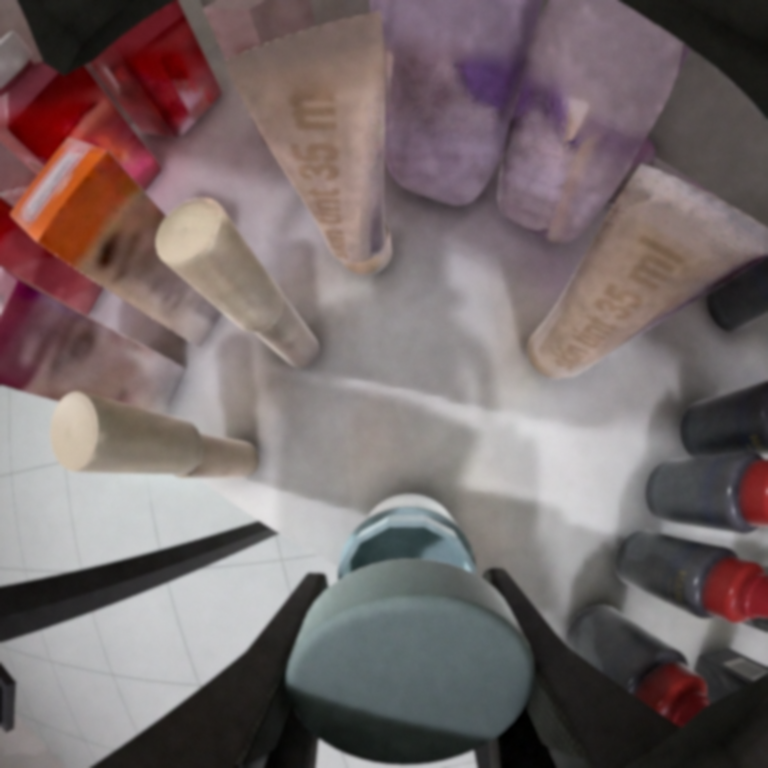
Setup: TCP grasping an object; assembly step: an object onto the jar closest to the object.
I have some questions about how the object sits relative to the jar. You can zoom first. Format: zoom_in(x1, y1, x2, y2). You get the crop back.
zoom_in(220, 428, 560, 768)
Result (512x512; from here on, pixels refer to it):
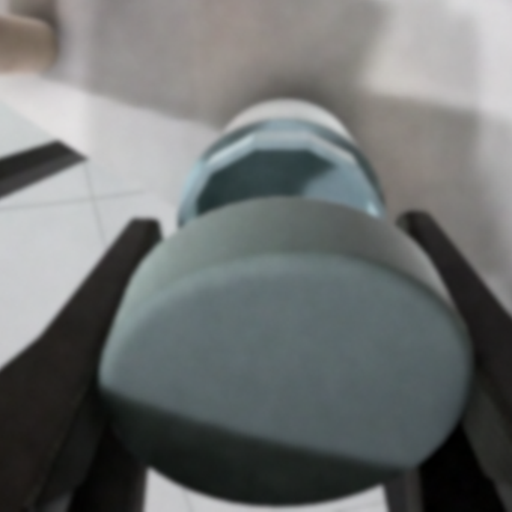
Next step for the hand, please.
Swing the object's tail end 3° left and 11° toward the camera, pivoting on its leading end. Move the object 1.0 mm left and 5.5 mm toward the camera. Then guide it straight on.
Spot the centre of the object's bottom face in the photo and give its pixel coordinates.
[284, 330]
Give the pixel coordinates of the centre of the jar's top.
[280, 240]
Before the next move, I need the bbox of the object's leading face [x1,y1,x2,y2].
[124, 192, 440, 433]
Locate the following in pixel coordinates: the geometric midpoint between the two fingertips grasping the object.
[279, 238]
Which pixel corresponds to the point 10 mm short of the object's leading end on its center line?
[287, 377]
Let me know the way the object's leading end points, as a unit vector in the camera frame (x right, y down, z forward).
[0.02, 0.02, 1.00]
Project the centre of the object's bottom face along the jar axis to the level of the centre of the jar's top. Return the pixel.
[285, 270]
